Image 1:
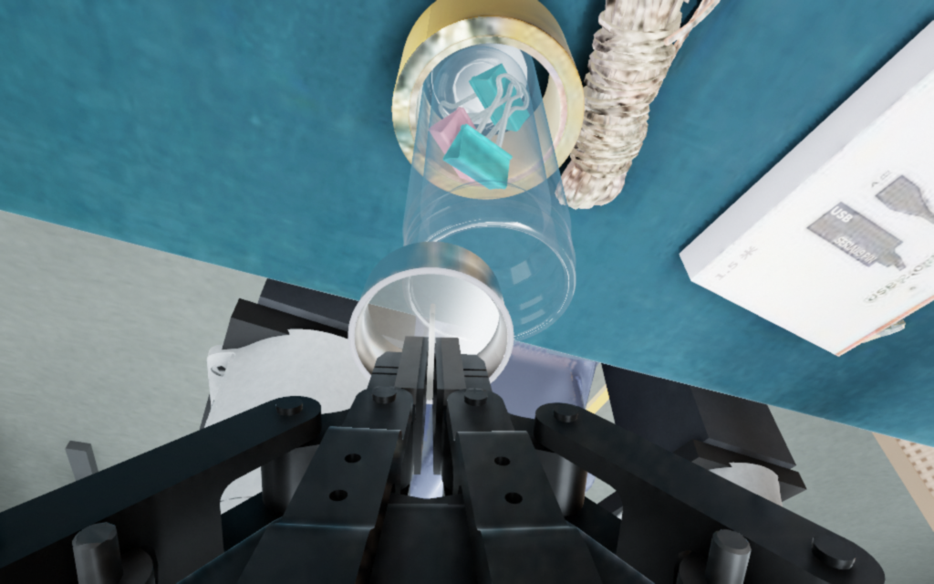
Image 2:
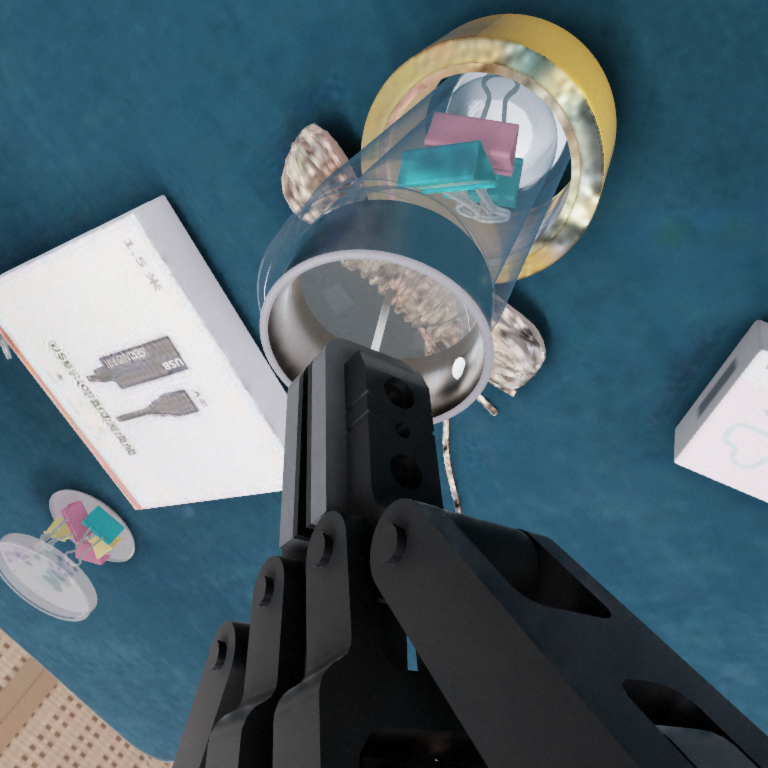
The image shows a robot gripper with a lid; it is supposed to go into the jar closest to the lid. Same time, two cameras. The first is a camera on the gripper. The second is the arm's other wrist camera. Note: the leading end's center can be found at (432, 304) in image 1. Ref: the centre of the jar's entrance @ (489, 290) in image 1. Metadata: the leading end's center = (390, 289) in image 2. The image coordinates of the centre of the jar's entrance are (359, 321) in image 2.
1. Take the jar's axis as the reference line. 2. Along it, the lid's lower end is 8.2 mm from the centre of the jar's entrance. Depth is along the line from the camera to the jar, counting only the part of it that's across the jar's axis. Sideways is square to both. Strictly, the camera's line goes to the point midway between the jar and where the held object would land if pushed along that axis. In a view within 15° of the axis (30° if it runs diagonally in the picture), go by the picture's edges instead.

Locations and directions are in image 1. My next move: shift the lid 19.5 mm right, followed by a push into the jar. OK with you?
Not yet. Swing the lid's tail end 13.3° away from the camera, pivoting on its leading end. Then make that move, and guide it straight in.
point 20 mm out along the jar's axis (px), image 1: (490, 332)
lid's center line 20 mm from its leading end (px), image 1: (431, 338)
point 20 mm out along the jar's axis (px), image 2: (329, 362)
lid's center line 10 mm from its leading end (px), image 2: (383, 316)
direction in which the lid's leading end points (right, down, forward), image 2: [0.17, -0.70, 0.69]
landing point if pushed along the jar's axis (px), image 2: (401, 274)
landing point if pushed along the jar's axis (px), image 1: (433, 288)
